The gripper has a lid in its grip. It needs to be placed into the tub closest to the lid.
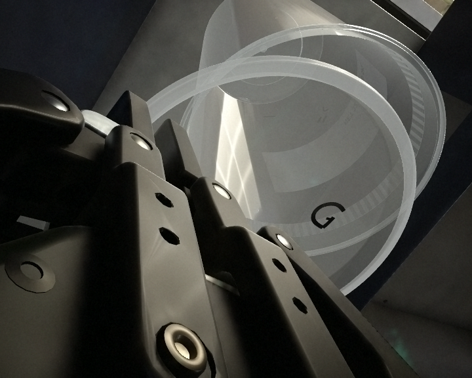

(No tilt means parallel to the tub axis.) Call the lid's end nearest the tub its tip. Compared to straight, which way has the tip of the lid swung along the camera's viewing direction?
Away from the camera
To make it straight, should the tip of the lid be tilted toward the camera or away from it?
The tip should be tilted 3° toward the camera.
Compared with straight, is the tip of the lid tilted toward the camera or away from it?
The tip is tilted 3° away from the camera.
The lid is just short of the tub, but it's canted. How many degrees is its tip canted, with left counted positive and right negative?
+5°
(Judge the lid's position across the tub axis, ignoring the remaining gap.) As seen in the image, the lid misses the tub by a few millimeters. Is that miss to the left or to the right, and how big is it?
To the left, 26.2 mm
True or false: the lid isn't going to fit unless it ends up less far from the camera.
False
